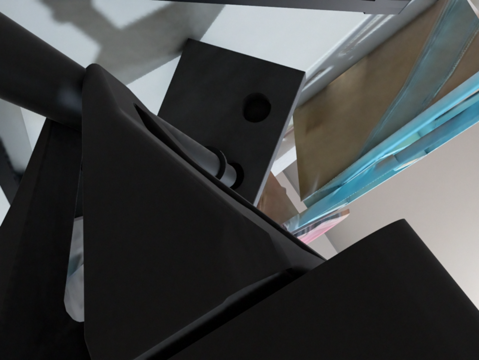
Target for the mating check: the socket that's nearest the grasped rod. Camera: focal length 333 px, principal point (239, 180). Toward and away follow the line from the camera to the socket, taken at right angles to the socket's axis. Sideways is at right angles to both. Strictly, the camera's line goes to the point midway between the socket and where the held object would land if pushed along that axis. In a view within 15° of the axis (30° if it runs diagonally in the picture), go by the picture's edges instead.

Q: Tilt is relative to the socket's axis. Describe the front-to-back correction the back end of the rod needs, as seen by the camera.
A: Leaning toward the camera
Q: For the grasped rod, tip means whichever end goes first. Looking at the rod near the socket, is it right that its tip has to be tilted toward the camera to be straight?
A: No
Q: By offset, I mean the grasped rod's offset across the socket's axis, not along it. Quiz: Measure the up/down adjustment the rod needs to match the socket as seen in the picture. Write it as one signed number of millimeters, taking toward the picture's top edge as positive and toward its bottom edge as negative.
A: +2 mm
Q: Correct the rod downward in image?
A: No
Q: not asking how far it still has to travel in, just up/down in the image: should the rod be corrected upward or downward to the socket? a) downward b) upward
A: b
